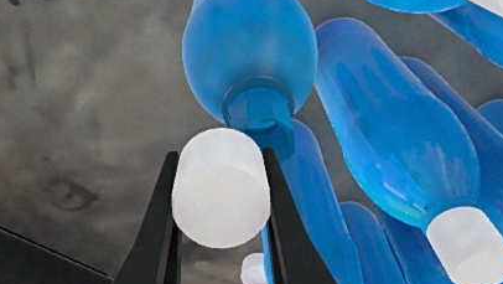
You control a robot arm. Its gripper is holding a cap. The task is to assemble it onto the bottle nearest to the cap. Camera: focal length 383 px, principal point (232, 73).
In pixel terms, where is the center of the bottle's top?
(263, 145)
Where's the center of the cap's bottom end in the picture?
(221, 167)
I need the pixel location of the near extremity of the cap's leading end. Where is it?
(217, 128)
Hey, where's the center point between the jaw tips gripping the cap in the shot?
(221, 154)
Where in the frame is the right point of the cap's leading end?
(264, 163)
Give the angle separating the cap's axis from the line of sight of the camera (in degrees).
29.7
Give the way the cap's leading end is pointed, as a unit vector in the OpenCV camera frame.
[-0.03, -0.27, 0.96]
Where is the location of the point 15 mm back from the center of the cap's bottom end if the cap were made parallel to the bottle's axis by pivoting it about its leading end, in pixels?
(221, 199)
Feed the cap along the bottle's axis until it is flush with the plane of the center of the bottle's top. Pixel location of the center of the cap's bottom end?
(221, 150)
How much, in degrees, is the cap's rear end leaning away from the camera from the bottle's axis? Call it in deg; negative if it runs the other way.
-11.6
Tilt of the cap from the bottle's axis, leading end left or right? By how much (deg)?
1.3° left
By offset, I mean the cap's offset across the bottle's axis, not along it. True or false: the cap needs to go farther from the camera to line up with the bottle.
False
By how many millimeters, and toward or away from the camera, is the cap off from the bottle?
0.9 mm away from the camera.
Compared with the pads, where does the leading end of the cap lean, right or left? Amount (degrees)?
0.7° left
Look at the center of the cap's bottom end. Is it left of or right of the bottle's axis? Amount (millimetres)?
16.2 mm left
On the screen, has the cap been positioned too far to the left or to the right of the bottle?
It has been positioned too far to the left.
